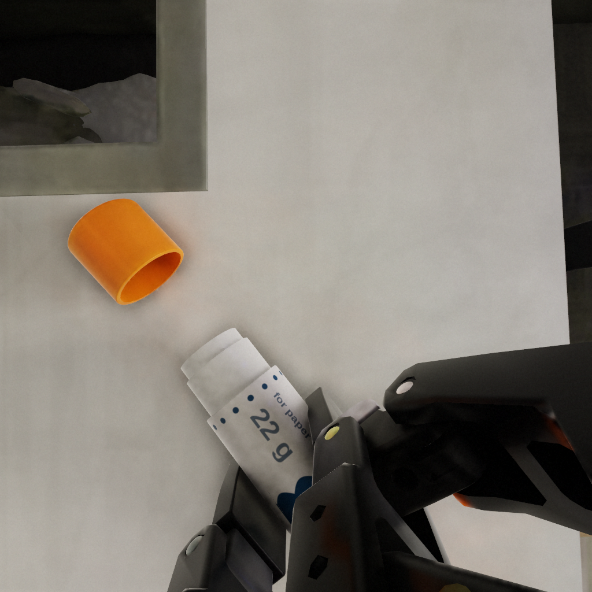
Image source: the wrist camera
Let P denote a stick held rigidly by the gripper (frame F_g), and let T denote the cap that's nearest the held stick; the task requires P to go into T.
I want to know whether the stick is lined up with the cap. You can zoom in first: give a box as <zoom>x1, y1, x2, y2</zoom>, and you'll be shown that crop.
<zoom>50, 200, 410, 560</zoom>
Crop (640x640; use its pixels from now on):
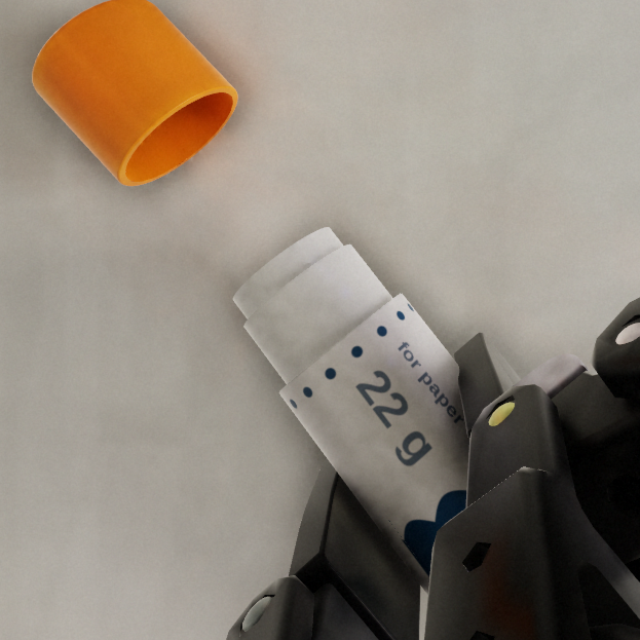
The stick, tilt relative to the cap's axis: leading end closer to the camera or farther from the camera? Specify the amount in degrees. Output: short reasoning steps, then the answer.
If it were straight, the stick would be seen about 84° from end-on
It's seen about 81° from end-on
Its back end leans 84 - 81 = 3° closer to the camera, so its leading end points farther from the camera
Answer: Farther, 3 deg
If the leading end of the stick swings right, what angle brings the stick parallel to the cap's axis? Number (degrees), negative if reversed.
-5
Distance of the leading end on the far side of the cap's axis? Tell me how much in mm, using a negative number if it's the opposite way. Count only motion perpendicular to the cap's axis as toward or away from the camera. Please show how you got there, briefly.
Leading end at [283, 263], cap at [181, 137]
Gap along the axis ≈ 31.6 mm
Pushed straight in, it lands at [167, 140]
Its miss has a component of 7.1 px closer to the camera
Scale that way ≈ 1.84 px/mm
Offset = 7.1 / 1.84 = 3.9 mm
Answer: -3.9
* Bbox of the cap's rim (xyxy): [125, 92, 233, 182]
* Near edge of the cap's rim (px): [165, 119]
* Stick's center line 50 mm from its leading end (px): [455, 489]
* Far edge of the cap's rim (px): [195, 152]
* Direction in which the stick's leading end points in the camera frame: [-0.63, -0.77, 0.13]
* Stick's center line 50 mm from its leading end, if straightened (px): [471, 465]
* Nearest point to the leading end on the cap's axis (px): [293, 257]
